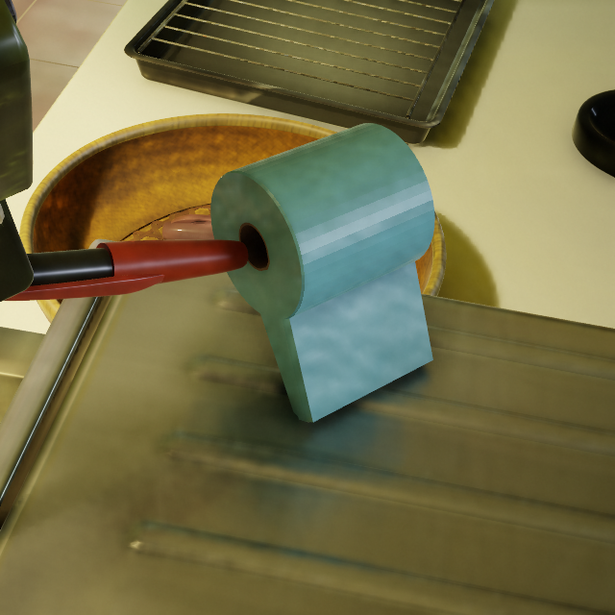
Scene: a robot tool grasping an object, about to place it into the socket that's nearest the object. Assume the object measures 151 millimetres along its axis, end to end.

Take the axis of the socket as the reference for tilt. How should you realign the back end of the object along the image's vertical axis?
Tilt it down
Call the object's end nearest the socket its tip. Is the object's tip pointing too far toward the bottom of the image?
Yes
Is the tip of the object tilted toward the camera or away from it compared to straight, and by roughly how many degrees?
Away from the camera, 5°
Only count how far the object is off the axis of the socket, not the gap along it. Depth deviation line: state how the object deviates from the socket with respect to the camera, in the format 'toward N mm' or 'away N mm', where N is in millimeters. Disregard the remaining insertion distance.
away 3 mm
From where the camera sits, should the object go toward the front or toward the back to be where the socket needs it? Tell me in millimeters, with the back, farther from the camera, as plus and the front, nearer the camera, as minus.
-3 mm
